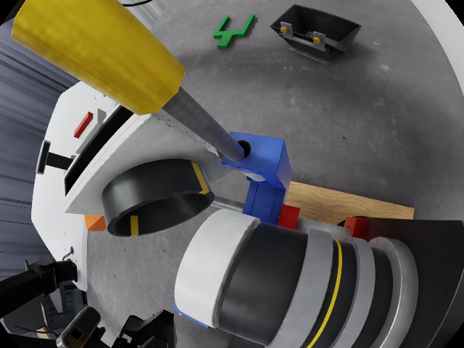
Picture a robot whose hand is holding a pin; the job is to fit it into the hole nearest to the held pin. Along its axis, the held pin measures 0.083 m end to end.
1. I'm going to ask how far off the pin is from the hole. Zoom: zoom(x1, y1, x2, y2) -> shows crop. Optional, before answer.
zoom(180, 100, 280, 200)
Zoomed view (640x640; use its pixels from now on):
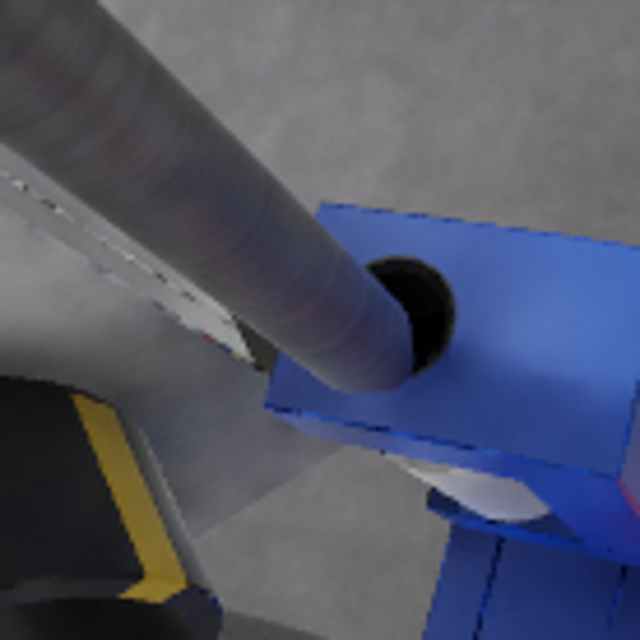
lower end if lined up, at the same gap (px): (387, 312)
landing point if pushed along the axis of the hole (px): (391, 369)
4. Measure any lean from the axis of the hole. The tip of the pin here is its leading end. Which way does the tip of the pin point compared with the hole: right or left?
Right
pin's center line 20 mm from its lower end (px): (256, 250)
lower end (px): (386, 364)
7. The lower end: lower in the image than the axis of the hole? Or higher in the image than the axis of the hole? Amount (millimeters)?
4 mm lower
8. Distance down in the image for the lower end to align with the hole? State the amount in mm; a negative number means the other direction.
-4
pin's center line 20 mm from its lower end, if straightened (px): (274, 263)
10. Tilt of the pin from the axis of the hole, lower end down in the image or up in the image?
down
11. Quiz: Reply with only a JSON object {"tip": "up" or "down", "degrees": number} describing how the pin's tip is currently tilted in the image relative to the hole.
{"tip": "down", "degrees": 3}
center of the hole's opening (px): (392, 318)
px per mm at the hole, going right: 13.8
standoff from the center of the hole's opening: 1 mm
